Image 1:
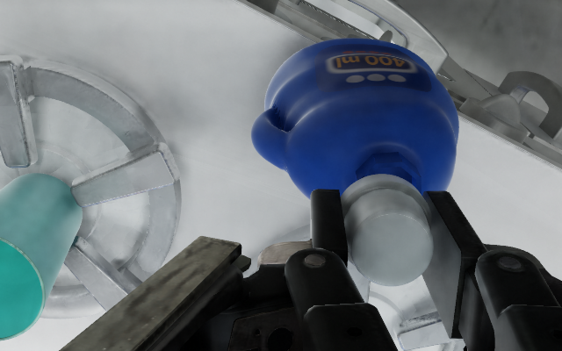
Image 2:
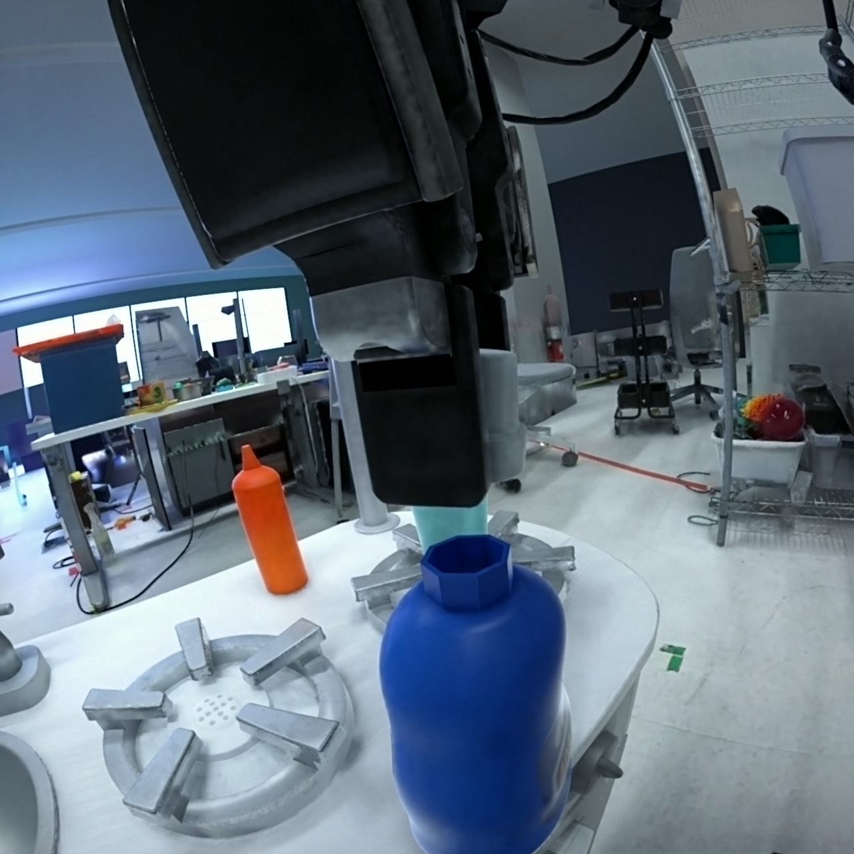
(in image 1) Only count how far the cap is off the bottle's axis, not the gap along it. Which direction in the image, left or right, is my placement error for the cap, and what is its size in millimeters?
Left, 4.8 mm
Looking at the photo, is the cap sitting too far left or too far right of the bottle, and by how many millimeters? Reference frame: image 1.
Too far left, 4.8 mm
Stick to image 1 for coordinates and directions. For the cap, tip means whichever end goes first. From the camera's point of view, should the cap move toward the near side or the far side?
Toward the far side.
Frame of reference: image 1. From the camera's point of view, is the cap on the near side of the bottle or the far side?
The near side.
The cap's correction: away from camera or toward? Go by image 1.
Away from the camera.
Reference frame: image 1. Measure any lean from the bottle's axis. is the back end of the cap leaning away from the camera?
no
